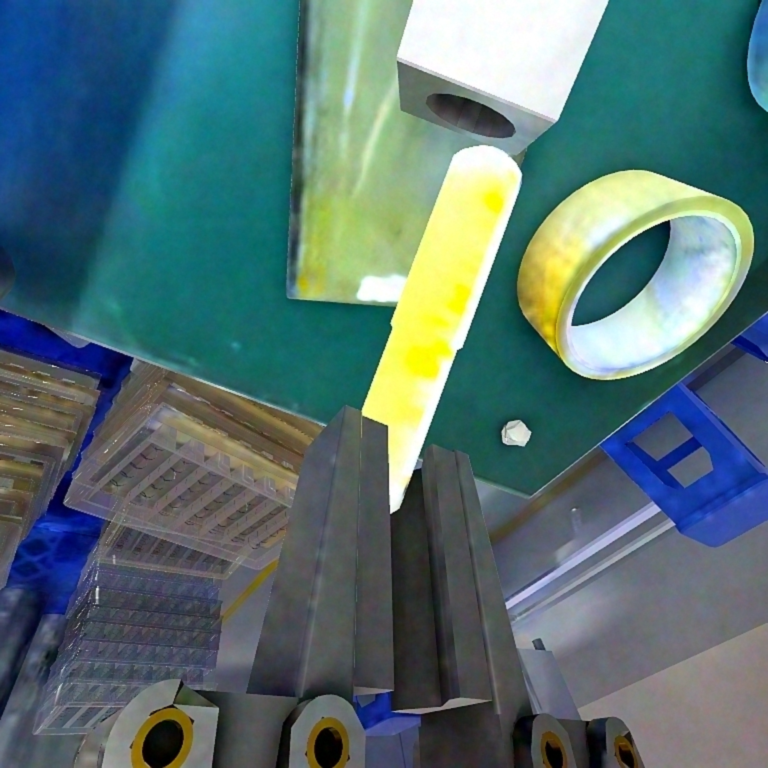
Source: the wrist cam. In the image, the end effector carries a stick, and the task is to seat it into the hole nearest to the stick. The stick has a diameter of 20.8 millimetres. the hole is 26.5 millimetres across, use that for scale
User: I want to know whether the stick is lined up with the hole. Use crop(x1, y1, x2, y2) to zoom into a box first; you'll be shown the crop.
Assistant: crop(210, 30, 650, 470)
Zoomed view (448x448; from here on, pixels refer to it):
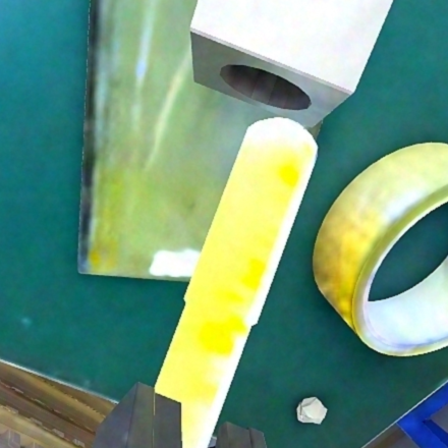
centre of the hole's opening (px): (264, 88)
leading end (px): (284, 136)
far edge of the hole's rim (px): (261, 102)
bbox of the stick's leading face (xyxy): [254, 112, 315, 156]
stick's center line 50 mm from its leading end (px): (223, 300)
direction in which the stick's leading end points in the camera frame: [0.35, -0.94, 0.06]
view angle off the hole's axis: 75°
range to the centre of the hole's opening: 14.1 cm
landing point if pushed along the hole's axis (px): (297, 101)
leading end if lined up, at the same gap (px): (252, 124)
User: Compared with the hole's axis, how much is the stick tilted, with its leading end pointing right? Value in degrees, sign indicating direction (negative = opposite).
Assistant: 0
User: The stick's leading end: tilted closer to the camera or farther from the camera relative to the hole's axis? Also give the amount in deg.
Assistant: farther, 22°
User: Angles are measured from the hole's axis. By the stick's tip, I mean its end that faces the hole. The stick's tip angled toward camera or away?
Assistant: away
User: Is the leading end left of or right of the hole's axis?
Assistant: right
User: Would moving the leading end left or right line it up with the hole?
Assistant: left
